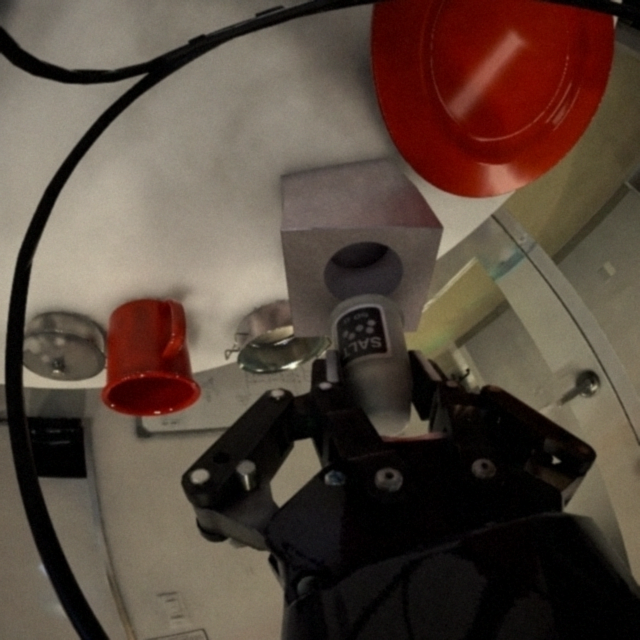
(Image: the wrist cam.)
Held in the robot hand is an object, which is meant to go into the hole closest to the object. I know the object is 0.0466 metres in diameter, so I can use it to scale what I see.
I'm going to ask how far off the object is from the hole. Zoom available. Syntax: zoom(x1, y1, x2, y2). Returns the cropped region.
zoom(180, 190, 540, 550)
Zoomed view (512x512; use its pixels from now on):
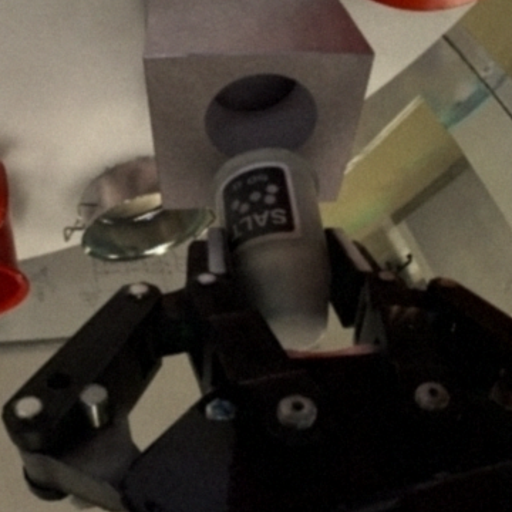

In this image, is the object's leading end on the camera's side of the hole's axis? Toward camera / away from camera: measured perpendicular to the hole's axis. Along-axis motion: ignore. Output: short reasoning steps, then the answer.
Leading end at x=264, y=188, hole at x=261, y=121
Gap along the axis ≈ 16.9 mm
Pushed straight in, it lands at x=259, y=161
Its miss has a component of 38.7 px away from the camera
Scale that way ≈ 1.7 px/mm
Offset = 38.7 / 1.7 = 22.8 mm
=> no

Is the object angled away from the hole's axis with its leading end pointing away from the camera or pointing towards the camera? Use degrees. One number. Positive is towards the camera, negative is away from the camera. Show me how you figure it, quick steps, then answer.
Leading end at x=264, y=188
50 mm back along its center line: x=279, y=286
If it were straight, that would be at x=280, y=292
The difference has a component of 5.8 px towards the camera
At about 1.35 px/mm, that's 5.8 / 1.35 = 4.3 mm
Its back end leans asin(4.3 / 50) = 5° that way, so its leading end points away from the camera
=> -5
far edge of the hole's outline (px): x=268, y=161
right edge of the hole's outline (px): x=317, y=111
